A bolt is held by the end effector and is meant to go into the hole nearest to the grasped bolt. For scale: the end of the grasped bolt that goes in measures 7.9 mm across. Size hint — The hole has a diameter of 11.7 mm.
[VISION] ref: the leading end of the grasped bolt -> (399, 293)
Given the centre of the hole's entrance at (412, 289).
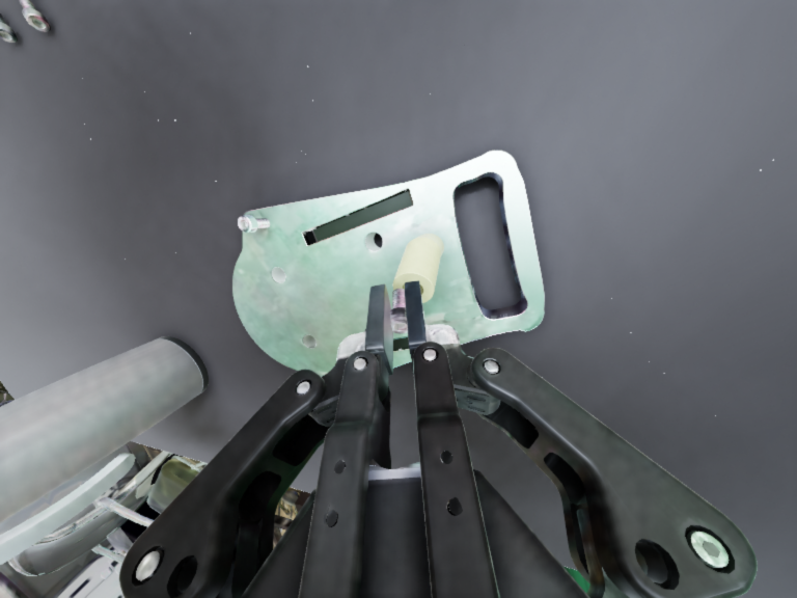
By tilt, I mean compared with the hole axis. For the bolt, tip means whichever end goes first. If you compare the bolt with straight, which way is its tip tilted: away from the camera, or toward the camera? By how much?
Away from the camera, 4 degrees
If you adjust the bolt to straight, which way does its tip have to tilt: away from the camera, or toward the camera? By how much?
Toward the camera, 4 degrees
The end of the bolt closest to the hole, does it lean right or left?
It leans left.
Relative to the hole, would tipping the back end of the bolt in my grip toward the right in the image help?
No
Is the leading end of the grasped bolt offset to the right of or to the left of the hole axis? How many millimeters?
6.4 mm left
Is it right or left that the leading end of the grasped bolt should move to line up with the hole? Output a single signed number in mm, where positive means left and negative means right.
-6.4
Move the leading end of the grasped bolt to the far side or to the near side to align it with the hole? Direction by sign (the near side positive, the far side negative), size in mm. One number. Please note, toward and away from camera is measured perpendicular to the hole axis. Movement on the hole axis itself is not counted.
4.0
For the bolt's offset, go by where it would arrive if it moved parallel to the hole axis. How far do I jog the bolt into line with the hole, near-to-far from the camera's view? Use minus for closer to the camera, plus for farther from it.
-4.0 mm
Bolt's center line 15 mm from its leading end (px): (400, 313)
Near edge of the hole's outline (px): (415, 281)
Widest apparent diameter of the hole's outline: 22 px
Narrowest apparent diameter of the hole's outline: 15 px
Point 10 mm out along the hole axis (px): (409, 302)
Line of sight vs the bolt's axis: 43°
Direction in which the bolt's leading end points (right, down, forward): [-0.02, -0.70, 0.71]
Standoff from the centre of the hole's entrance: 2.1 mm
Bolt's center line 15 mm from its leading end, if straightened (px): (393, 313)
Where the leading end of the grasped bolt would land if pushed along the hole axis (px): (400, 291)
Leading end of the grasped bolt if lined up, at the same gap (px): (412, 292)
